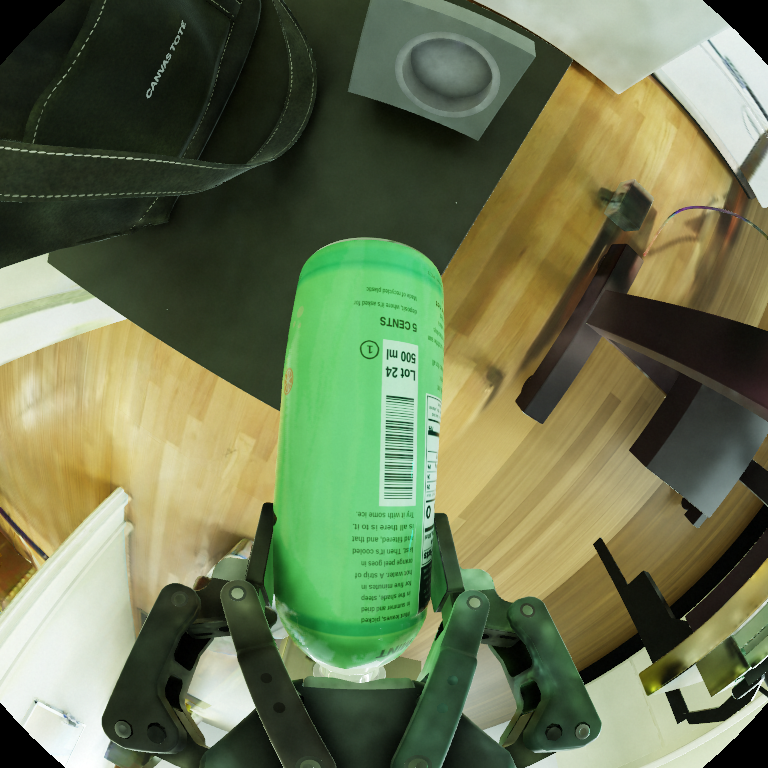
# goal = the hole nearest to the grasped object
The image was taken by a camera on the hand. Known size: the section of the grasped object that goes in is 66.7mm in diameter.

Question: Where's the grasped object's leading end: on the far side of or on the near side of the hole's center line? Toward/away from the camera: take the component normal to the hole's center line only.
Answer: Far side
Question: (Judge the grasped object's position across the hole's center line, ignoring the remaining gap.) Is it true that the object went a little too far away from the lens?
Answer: Yes
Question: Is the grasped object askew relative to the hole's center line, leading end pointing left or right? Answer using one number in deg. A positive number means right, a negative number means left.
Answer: -13
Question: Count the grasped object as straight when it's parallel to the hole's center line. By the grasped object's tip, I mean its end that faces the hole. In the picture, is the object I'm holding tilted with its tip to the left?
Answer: Yes
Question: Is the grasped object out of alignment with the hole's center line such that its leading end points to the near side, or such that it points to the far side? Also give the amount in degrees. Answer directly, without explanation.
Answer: Far side, 3°
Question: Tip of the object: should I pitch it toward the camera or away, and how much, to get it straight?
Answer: Toward, 3°
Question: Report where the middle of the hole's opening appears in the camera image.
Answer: (446, 76)
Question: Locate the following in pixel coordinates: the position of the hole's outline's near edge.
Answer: (462, 41)
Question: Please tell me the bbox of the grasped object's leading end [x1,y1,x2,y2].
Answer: [309, 234, 435, 301]
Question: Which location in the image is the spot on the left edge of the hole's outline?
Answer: (403, 61)
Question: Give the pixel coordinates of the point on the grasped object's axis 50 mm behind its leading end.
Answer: (364, 375)
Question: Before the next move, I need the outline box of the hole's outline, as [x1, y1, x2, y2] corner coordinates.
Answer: [402, 38, 492, 111]
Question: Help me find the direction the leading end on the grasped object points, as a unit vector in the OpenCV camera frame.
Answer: [0.05, -0.97, 0.22]
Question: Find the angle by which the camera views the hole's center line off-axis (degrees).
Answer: 26°
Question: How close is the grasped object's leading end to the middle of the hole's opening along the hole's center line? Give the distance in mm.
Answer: 187.9 mm
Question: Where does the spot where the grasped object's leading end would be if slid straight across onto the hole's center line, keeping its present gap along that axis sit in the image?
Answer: (372, 255)
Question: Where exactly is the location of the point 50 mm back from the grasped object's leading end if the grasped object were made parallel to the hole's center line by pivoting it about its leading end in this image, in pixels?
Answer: (338, 370)
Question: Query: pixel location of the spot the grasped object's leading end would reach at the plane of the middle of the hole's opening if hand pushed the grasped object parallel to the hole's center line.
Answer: (443, 91)
